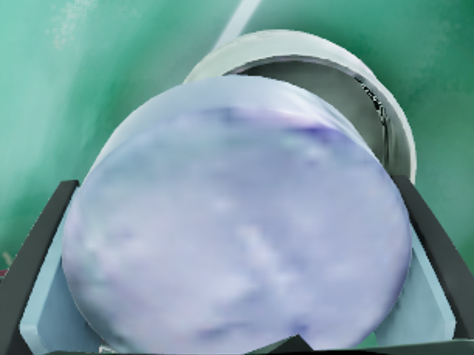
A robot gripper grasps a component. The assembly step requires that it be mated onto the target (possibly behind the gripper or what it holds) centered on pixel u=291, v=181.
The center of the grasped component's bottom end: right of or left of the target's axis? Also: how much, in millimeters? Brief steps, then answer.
Leading end at (235, 222), target at (291, 181)
Gap along the axis ≈ 7.8 mm
Pushed straight on, it lands at (235, 205)
Its miss has a component of 58.5 px left
Scale that way ≈ 4.51 px/mm
Offset = 58.5 / 4.51 = 13.0 mm
=> 13.0 mm left
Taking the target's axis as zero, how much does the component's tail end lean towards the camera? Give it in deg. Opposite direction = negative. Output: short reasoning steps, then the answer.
If it were straight, the component would be seen about 30° from end-on
It's seen about 34° from end-on
Its tail end leans 34 - 30 = 4° farther from the camera, so its leading end points closer to the camera
=> -4
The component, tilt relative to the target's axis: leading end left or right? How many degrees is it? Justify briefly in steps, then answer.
Leading end at (235, 222)
20 mm back along its center line: (239, 288)
If it were straight, that would be at (235, 281)
The difference has a component of 2.1 px right
At about 5.86 px/mm, that's 2.1 / 5.86 = 0.4 mm
Its tail end leans asin(0.4 / 20) = 1° that way, so its leading end points left
=> 1° left
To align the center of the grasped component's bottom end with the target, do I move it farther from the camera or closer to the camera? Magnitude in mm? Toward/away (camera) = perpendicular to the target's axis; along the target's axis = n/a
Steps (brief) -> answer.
Leading end at (235, 222), target at (291, 181)
Gap along the axis ≈ 7.8 mm
Pushed straight on, it lands at (235, 205)
Its miss has a component of 16.4 px farther from the camera
Scale that way ≈ 4.05 px/mm
Offset = 16.4 / 4.05 = 4.0 mm
=> 4.0 mm closer
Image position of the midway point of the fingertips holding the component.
(235, 231)
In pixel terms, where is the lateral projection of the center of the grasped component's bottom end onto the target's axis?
(295, 197)
